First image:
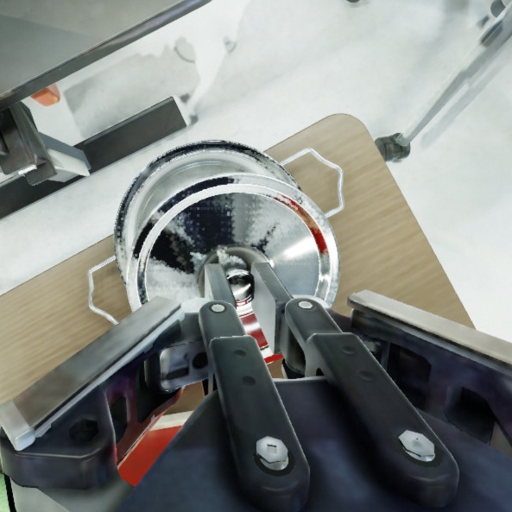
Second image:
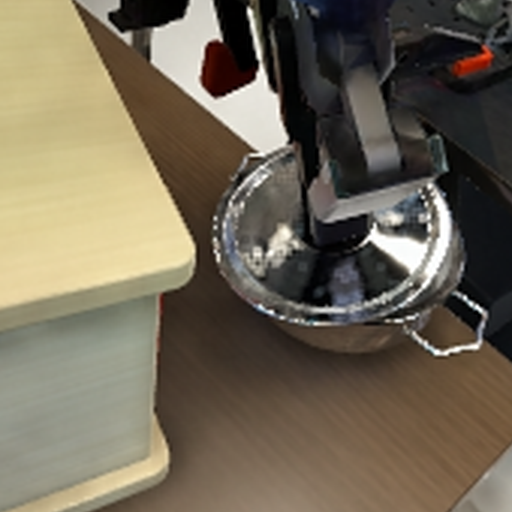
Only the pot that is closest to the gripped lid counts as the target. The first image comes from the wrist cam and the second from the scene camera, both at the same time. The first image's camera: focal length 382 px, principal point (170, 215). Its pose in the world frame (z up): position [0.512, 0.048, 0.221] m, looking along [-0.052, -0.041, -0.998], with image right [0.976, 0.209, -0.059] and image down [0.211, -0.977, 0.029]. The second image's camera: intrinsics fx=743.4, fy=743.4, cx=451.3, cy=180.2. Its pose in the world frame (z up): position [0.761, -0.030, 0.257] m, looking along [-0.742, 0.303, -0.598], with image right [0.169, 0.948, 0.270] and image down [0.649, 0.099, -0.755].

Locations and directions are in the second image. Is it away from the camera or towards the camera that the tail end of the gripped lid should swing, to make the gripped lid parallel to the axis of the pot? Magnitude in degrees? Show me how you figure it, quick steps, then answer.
Leading end at (334, 225)
10 mm back along its center line: (333, 209)
If it were straight, that would be at (338, 207)
The difference has a component of 3.1 px towards the camera
At about 1.63 px/mm, that's 3.1 / 1.63 = 1.9 mm
Its tail end leans asin(1.9 / 10) = 11° that way, so its leading end points away from the camera
Answer: Away, 11 deg
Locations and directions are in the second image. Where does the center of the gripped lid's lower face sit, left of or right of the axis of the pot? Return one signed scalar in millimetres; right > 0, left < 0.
-10.2
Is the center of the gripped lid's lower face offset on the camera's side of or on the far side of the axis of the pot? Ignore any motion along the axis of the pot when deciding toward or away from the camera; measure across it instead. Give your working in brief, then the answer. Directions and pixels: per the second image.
Leading end at (334, 225), pot at (357, 233)
Gap along the axis ≈ 14.8 mm
Pushed straight on, it lands at (328, 249)
Its miss has a component of 22.9 px towards the camera
Scale that way ≈ 1.6 px/mm
Offset = 22.9 / 1.6 = 14.3 mm
Answer: Camera's side
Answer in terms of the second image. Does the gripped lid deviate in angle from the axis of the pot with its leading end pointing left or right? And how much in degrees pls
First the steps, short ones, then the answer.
Leading end at (334, 225)
10 mm back along its center line: (333, 209)
If it were straight, that would be at (338, 207)
The difference has a component of 4.3 px left
At about 2.49 px/mm, that's 4.3 / 2.49 = 1.7 mm
Its tail end leans asin(1.7 / 10) = 10° that way, so its leading end points right
Answer: Right, 10 deg
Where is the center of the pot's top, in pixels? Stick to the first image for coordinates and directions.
(212, 240)
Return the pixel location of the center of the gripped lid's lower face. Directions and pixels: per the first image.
(232, 277)
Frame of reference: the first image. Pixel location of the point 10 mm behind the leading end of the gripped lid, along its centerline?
(237, 287)
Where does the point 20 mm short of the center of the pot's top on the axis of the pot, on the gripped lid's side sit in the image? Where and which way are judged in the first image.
(215, 245)
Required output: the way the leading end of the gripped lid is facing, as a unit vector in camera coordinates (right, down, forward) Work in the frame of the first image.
[-0.04, -0.27, 0.96]
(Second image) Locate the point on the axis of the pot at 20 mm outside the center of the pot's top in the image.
(366, 200)
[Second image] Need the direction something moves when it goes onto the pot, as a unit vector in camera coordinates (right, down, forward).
[-0.27, 0.75, 0.60]
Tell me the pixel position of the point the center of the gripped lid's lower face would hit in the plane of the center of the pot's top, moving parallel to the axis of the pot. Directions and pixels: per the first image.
(229, 271)
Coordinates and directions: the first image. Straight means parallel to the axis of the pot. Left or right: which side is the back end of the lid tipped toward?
Right
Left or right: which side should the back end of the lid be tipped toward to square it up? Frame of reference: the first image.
Left
